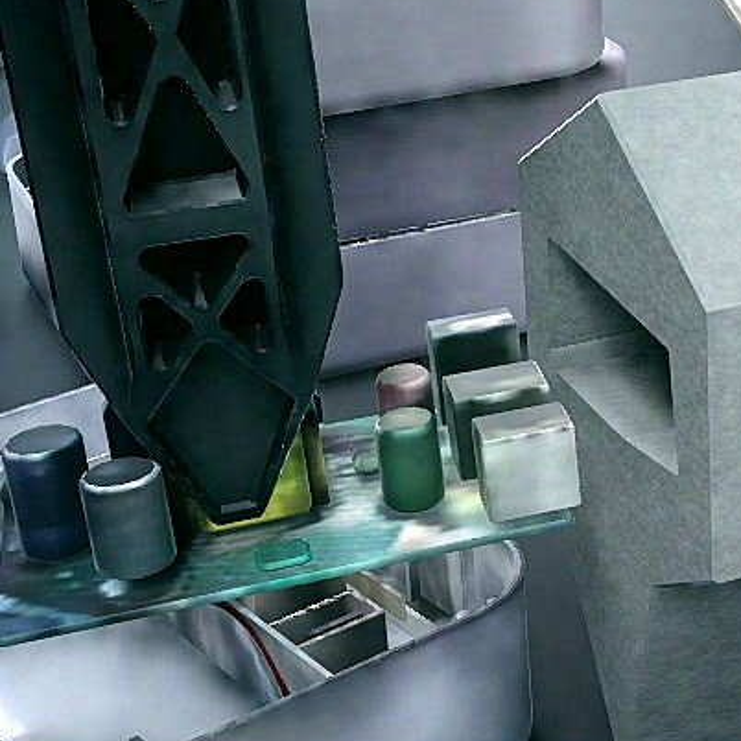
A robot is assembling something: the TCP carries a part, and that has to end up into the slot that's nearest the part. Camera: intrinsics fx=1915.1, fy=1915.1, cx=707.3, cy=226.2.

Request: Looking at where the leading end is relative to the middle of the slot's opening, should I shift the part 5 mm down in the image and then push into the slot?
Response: Not yet. That move goes the wrong way. Tilt the part's tail end 9° toward the camera, pivoting on its leading end. Shift the part 5 mm up in the image. Then push it straight in.
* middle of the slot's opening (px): [607, 355]
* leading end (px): [547, 413]
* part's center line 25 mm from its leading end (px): [333, 454]
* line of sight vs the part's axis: 81°
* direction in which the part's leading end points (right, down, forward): [0.95, -0.16, 0.25]
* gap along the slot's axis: 9 mm
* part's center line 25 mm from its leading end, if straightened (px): [339, 460]
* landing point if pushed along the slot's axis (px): [620, 396]
